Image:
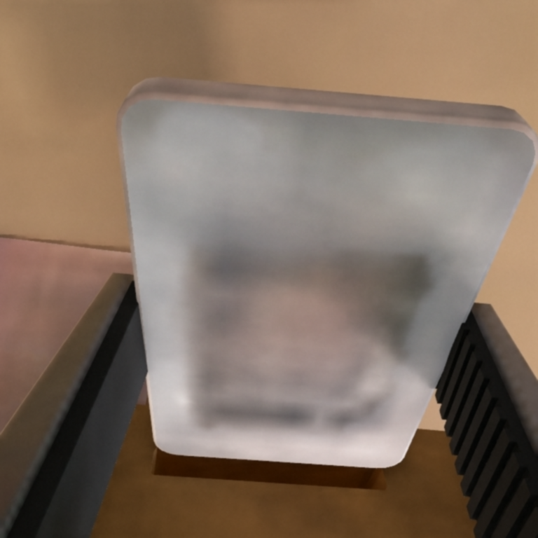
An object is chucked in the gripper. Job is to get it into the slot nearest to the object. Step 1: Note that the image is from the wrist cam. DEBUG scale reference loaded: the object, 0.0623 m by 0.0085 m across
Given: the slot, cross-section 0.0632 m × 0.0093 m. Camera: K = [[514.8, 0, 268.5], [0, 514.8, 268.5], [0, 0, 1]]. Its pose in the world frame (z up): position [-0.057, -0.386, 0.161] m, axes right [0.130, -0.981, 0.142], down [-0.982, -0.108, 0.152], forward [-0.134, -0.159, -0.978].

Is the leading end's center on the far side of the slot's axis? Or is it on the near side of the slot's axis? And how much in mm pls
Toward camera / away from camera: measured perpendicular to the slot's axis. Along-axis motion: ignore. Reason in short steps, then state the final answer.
Leading end at [277, 448], slot at [272, 466]
Gap along the axis ≈ 8.0 mm
Pushed straight in, it lands at [271, 466]
Its miss has a component of 0.4 px to the near side
Scale that way ≈ 3.22 px/mm
Offset = 0.4 / 3.22 = 0.1 mm
Answer: Near side, 0.1 mm
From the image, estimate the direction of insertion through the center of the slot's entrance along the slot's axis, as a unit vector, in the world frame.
[-0.89, 0.02, -0.45]
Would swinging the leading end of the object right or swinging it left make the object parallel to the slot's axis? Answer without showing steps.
Left
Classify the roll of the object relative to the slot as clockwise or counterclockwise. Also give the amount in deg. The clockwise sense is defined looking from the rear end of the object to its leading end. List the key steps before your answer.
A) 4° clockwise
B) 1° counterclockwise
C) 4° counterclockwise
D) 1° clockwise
Across its leading end, its midline runs from [165, 441] to [388, 456]
Matched to the slot, that would run from [164, 448] to [387, 449]
So it's rolled about 4° clockwise
Answer: A
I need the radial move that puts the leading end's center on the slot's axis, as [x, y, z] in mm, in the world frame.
[0.0, -0.2, 0.0]
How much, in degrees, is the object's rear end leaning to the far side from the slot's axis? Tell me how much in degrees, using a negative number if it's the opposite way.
-6
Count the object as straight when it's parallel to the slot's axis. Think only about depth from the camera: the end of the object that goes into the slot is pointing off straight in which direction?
Away from the camera
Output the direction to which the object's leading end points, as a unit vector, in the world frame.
[-0.85, -0.11, -0.51]
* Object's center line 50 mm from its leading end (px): [299, 309]
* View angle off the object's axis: 32°
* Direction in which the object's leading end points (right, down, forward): [-0.08, 0.77, 0.63]
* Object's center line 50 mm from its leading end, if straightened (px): [328, 299]
